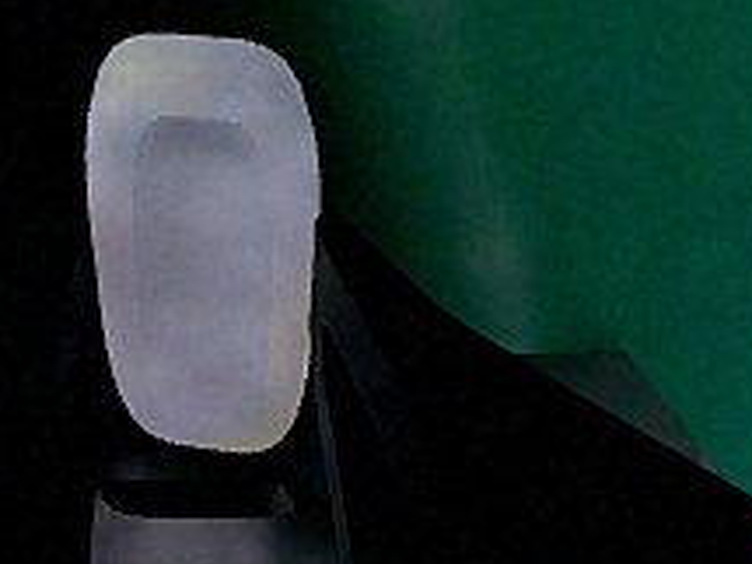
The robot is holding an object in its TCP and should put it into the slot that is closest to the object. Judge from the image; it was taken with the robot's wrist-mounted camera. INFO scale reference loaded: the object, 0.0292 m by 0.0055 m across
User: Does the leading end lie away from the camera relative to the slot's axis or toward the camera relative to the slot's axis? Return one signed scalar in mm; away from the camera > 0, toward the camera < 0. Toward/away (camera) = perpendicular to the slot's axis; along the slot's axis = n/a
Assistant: 5.6

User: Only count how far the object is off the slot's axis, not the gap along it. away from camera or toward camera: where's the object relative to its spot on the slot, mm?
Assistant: away from camera, 5.6 mm

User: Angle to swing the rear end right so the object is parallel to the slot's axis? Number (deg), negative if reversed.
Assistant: 12

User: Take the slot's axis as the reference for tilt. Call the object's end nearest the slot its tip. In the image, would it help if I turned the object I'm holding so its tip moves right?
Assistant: No

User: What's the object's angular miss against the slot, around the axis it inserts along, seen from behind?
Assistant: 22 degrees clockwise

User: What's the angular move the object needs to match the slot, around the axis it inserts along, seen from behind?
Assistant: 22 degrees counterclockwise

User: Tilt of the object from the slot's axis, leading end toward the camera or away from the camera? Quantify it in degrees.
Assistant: Away, 12°

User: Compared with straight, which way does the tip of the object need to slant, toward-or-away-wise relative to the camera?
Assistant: Toward the camera

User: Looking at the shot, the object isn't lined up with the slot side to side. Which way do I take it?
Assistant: Right

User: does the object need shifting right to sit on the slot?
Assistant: yes

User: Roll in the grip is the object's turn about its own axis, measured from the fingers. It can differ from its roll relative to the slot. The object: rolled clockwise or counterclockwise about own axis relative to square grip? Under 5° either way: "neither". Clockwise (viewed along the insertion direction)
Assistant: Clockwise
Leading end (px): (206, 440)
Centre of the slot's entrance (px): (199, 500)
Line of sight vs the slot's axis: 42°
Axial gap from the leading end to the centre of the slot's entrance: 7.6 mm
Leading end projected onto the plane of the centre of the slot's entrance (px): (195, 472)
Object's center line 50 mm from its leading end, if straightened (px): (301, 167)
